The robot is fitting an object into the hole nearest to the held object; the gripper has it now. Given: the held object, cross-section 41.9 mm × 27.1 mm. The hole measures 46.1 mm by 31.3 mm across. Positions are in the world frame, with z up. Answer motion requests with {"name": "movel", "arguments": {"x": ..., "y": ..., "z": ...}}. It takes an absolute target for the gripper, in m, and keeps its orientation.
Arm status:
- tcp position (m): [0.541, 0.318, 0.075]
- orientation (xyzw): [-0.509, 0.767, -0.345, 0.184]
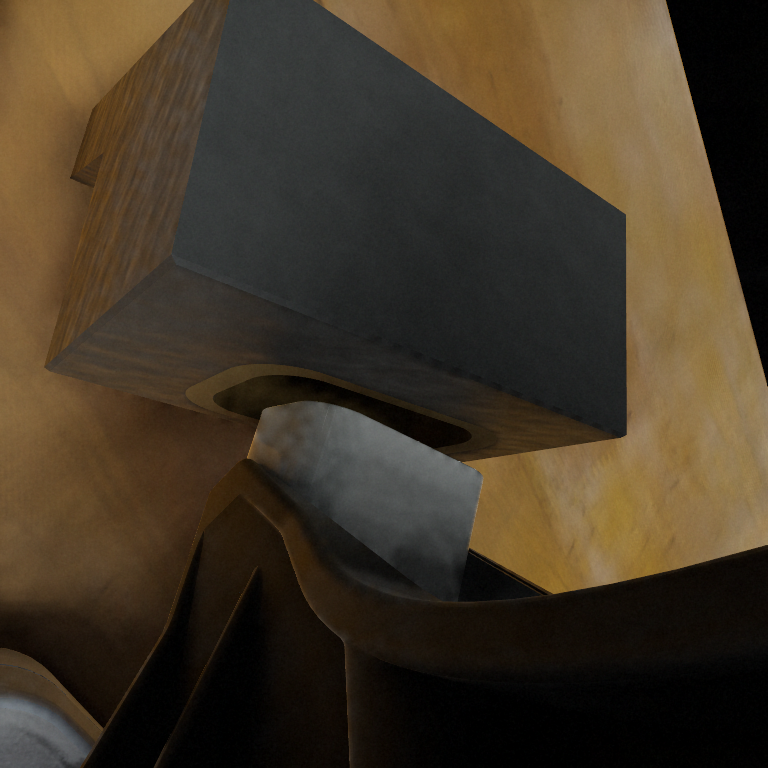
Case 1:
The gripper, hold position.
{"name": "movel", "arguments": {"x": 0.541, "y": 0.318, "z": 0.075}}
